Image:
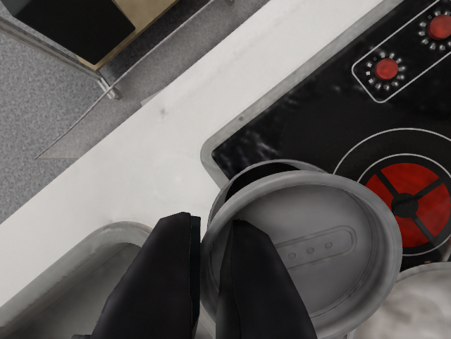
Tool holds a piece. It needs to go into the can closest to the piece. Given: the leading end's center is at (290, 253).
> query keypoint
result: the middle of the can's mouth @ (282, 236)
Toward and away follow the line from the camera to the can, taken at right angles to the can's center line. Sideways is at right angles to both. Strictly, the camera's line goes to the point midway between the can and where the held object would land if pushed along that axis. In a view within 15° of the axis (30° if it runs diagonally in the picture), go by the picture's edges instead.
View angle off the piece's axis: 39°
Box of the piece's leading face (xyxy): [202, 169, 376, 321]
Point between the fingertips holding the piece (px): (211, 243)

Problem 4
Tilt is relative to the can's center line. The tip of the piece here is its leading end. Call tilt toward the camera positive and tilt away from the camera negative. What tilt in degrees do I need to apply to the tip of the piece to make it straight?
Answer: -19°

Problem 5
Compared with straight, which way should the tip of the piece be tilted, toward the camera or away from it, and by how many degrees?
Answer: Away from the camera, 19°
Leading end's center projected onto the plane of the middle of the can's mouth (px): (284, 237)

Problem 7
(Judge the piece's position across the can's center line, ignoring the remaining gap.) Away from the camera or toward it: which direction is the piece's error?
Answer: Away from the camera.

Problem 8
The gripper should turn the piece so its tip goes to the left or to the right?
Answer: So the tip goes to the right.

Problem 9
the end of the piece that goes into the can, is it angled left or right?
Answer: left
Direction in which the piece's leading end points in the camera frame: [-0.06, -0.31, 0.95]
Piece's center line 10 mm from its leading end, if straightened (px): (295, 264)
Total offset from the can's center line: 0.8 mm
